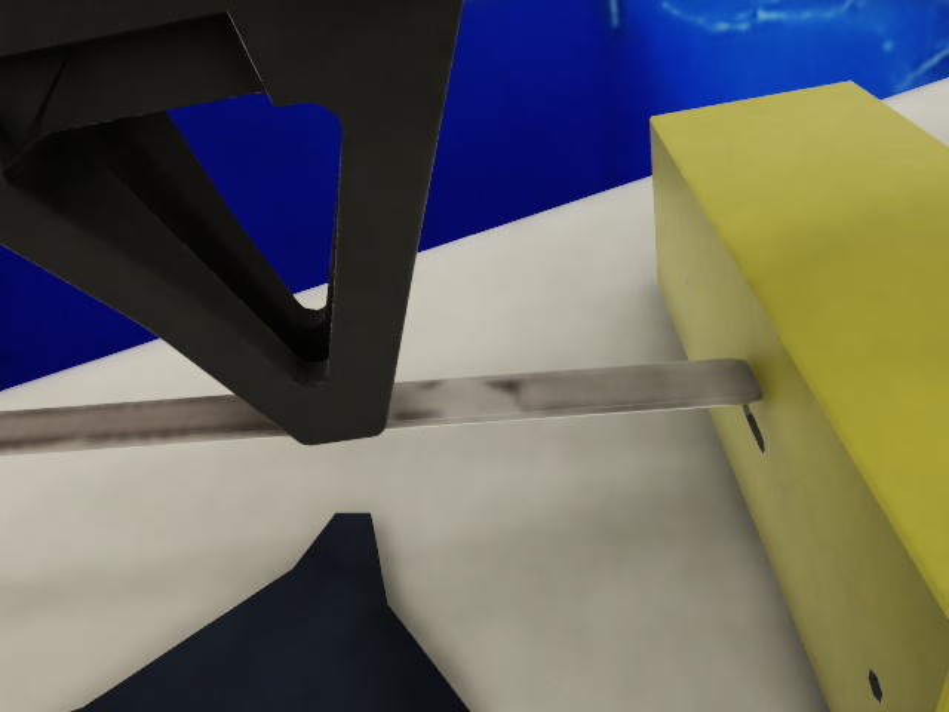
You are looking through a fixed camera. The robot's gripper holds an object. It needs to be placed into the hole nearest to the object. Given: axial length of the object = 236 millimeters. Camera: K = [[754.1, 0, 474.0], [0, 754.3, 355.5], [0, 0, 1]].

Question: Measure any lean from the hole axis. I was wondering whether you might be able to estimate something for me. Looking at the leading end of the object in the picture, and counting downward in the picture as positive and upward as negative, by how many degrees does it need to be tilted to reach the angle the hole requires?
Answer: -4°
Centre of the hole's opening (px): (752, 424)
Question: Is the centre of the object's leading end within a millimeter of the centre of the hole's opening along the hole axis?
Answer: Yes
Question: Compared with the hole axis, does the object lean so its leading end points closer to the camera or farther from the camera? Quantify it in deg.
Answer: Farther, 4°
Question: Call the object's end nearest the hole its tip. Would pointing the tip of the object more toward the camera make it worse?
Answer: No
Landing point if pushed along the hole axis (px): (755, 379)
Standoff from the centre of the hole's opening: 0.3 mm
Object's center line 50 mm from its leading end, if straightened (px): (461, 420)
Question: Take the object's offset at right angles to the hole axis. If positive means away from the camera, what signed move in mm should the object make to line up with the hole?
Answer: +7.0 mm
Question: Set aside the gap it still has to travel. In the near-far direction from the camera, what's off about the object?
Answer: It's too near the camera.
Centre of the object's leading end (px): (753, 379)
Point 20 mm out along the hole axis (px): (638, 439)
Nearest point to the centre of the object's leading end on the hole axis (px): (751, 424)
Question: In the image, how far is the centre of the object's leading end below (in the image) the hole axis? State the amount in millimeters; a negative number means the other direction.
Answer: -7.6
